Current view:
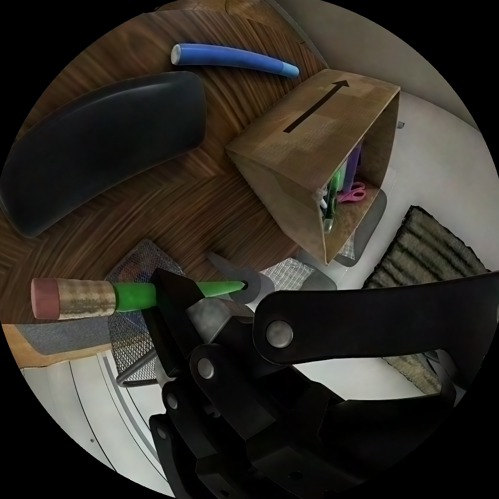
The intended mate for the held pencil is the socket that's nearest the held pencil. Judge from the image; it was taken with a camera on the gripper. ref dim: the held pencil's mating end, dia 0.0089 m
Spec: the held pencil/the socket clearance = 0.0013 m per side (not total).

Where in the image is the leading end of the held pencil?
[244, 284]
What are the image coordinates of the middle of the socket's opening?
[243, 285]
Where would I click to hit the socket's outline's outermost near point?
[248, 286]
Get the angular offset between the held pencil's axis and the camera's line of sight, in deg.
15
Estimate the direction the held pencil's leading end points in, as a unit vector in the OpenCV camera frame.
[0.23, 0.15, 0.96]
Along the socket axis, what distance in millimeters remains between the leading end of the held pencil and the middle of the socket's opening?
3 mm
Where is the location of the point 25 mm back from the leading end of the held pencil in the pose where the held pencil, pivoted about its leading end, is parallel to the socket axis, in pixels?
[233, 281]
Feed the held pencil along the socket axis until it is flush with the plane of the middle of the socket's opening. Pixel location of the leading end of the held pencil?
[245, 284]
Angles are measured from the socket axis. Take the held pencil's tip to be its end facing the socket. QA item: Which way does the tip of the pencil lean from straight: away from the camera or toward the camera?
The tip leans 12° away from the camera.
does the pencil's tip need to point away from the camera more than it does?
no
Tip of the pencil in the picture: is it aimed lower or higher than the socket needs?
higher
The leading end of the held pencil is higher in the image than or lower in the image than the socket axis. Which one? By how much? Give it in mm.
1 mm higher
